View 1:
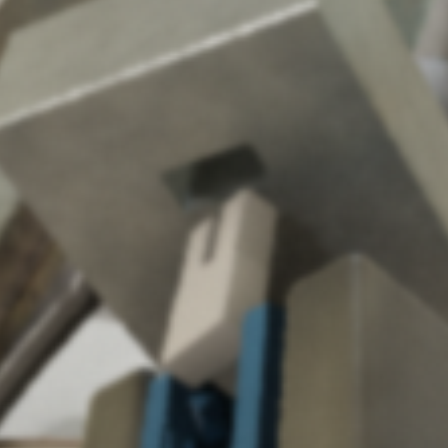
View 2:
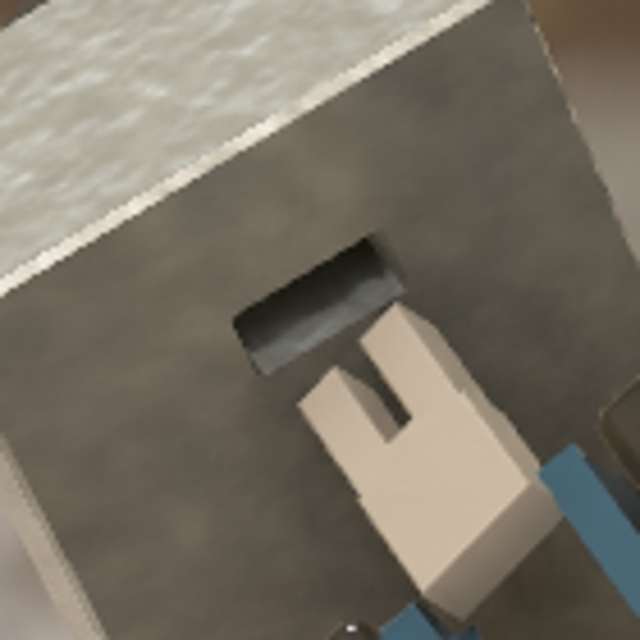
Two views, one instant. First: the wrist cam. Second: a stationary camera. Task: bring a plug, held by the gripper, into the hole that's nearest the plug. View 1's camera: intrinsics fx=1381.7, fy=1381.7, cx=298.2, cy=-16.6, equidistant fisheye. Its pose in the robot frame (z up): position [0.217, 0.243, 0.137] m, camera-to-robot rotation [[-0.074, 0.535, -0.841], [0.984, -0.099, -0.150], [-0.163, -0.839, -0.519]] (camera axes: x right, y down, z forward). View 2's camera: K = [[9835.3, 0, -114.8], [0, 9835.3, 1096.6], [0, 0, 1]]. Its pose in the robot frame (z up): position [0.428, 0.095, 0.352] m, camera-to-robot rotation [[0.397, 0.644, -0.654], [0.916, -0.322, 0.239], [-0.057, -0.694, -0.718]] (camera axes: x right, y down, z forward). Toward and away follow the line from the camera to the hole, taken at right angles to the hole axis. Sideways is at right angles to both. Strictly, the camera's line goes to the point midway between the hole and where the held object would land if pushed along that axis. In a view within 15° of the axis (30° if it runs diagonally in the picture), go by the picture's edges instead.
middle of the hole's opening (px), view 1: [216, 178]
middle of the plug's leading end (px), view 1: [234, 221]
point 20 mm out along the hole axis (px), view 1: [177, 390]
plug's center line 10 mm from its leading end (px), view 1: [215, 321]
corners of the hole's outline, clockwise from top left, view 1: [157, 173], [249, 141], [276, 183], [185, 213]
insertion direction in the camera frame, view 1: [0.07, -0.54, 0.84]
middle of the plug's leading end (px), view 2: [366, 366]
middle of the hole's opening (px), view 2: [321, 303]
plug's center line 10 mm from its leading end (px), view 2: [465, 508]
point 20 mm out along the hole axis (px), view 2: [529, 592]
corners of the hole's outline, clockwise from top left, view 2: [229, 318], [383, 226], [411, 287], [259, 379]
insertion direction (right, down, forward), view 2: [-0.40, -0.64, 0.65]
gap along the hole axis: 2.1 mm
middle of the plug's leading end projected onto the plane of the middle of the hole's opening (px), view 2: [344, 337]
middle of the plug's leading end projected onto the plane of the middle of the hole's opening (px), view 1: [237, 202]
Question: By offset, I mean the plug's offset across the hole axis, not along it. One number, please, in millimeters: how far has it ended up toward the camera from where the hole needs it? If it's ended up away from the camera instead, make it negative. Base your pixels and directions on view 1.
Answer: -1.9 mm
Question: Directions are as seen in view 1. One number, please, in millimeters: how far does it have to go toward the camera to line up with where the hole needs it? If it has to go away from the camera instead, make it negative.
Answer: +1.9 mm
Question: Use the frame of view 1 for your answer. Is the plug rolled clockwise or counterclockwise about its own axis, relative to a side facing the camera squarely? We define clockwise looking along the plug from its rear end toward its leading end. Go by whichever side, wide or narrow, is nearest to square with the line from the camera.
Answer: clockwise
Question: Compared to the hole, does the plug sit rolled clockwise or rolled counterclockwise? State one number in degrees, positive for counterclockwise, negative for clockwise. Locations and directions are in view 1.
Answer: 22
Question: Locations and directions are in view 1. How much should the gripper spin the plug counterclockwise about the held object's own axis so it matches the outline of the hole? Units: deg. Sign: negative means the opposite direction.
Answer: -22
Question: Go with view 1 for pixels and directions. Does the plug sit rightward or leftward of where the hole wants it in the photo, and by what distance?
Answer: Rightward, 1.7 mm
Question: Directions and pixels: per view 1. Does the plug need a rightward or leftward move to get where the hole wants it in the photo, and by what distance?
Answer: Leftward, 1.7 mm
